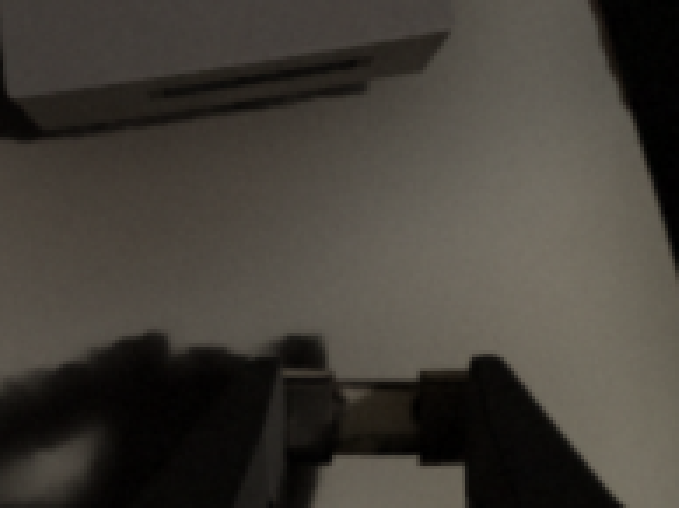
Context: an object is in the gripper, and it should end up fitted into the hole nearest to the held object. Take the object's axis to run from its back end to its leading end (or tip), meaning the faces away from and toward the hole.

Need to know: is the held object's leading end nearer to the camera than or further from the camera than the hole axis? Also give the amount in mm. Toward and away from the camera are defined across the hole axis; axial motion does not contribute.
Further, 2.7 mm
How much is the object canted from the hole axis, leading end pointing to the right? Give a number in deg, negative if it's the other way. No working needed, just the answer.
12
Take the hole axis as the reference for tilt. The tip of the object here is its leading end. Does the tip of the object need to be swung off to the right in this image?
No.
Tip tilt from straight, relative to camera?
9° away from the camera.
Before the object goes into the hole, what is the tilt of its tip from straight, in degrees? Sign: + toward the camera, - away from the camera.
-9°
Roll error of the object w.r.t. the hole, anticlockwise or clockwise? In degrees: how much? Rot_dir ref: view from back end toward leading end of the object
Anticlockwise, 6 degrees
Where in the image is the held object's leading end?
(376, 370)
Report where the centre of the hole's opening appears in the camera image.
(262, 78)
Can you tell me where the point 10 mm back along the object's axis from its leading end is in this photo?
(375, 461)
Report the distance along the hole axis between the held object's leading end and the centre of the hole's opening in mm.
33.8 mm
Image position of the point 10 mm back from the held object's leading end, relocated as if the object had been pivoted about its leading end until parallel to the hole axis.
(394, 458)
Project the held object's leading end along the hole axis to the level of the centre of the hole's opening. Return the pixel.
(318, 73)
